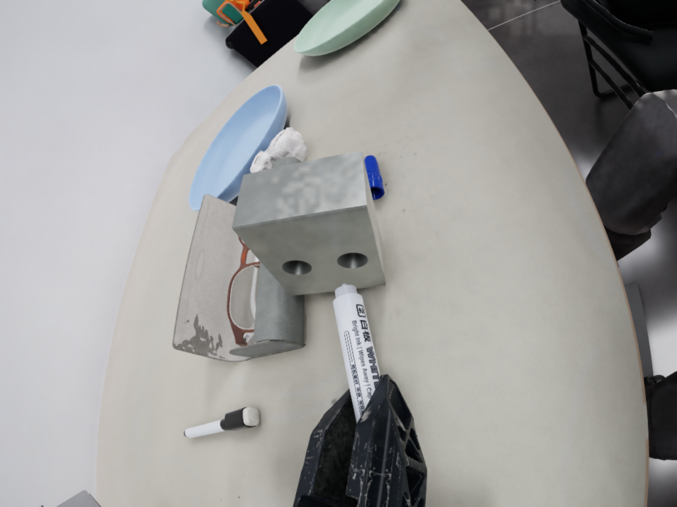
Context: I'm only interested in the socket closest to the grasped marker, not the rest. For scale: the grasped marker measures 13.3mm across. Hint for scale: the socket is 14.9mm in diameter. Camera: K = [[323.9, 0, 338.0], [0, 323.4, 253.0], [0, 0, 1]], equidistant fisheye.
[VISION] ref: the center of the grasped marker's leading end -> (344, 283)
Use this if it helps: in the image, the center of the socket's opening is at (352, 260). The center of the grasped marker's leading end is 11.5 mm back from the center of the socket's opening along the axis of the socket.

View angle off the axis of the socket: 60°
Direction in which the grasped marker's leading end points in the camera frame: [-0.18, -0.84, 0.52]
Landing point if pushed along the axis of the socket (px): (343, 261)
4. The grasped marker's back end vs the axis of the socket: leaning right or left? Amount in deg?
9° right
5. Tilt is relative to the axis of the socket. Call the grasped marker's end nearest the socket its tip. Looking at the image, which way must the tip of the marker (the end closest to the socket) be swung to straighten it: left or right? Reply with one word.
right
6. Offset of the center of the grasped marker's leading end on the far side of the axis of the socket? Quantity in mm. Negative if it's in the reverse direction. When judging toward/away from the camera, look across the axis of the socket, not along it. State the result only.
0.8
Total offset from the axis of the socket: 4.4 mm
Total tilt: 9°
